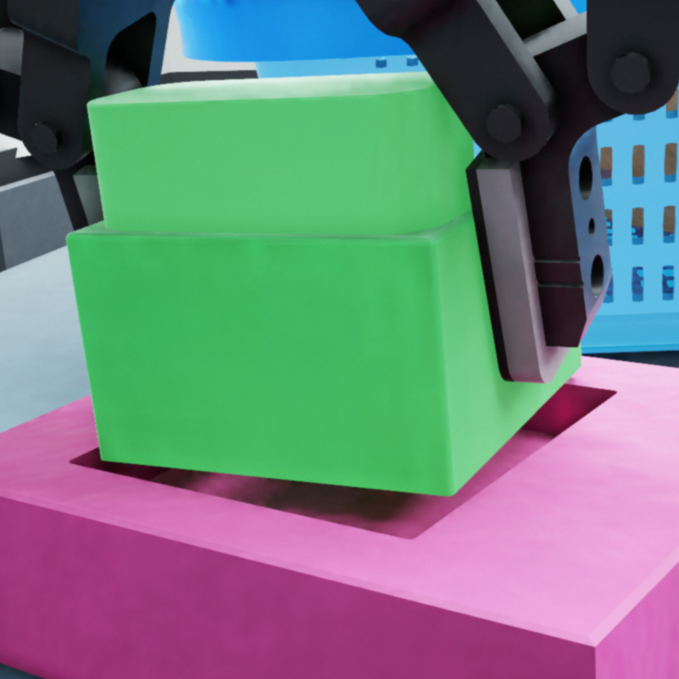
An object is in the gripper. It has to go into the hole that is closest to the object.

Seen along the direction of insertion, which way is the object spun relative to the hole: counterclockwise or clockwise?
It's spun counterclockwise.
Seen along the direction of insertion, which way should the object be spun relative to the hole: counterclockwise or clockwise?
It should be spun clockwise.
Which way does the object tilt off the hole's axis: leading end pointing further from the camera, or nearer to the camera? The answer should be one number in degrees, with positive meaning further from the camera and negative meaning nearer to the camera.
-0.5
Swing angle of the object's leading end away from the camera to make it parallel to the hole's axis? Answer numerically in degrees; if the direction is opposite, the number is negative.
0.5
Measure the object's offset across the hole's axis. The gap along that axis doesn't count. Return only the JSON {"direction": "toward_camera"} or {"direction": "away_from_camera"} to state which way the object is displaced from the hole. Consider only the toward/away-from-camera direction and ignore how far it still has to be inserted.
{"direction": "away_from_camera"}
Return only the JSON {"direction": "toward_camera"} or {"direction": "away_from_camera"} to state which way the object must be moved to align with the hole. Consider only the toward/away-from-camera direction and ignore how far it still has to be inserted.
{"direction": "toward_camera"}
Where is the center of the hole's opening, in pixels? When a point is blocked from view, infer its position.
[351, 425]
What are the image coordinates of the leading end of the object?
[353, 409]
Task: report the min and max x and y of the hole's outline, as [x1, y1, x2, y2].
[65, 347, 619, 540]
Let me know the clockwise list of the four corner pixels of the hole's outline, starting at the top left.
[65, 462], [309, 347], [619, 391], [412, 540]
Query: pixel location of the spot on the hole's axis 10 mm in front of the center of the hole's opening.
[346, 369]
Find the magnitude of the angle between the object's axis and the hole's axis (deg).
1.3
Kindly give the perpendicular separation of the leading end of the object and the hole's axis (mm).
2.9
